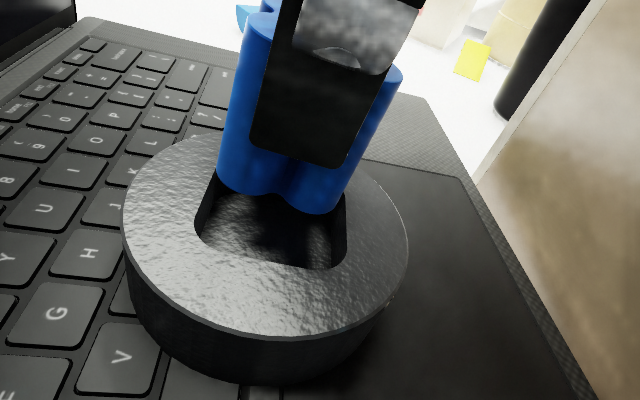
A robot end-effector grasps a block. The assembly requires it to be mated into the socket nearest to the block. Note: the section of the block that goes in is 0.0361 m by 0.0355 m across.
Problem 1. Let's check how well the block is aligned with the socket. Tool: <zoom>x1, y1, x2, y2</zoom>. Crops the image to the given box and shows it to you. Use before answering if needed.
<zoom>160, 90, 450, 380</zoom>
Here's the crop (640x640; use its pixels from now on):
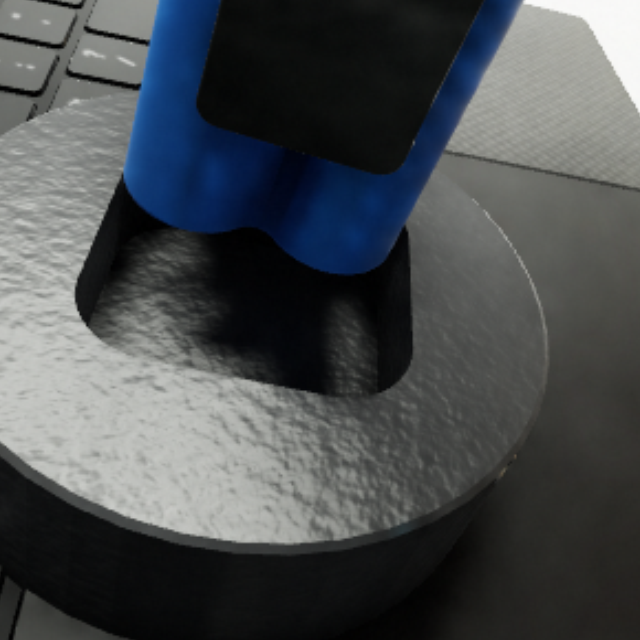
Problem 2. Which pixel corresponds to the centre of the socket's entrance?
[260, 257]
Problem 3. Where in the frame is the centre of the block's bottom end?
[270, 166]
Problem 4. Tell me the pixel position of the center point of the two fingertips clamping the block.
[310, 45]
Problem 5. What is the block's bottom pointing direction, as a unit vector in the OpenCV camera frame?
[-0.33, 0.70, 0.63]
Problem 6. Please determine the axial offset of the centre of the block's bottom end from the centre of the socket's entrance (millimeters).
3.9
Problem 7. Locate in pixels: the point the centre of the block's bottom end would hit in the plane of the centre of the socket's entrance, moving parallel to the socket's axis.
[265, 188]
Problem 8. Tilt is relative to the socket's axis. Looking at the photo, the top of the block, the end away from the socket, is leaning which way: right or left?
right
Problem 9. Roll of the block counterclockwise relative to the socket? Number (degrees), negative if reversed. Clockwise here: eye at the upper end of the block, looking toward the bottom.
-1.3
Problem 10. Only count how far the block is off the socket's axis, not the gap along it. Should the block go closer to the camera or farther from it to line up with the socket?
Closer
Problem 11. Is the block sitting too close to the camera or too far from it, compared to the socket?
Too far
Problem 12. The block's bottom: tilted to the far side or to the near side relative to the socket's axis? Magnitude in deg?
0.7° to the far side
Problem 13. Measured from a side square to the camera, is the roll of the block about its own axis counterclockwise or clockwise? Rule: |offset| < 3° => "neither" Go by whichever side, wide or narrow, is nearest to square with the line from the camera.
Counterclockwise
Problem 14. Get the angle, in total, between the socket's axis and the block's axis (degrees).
4.7
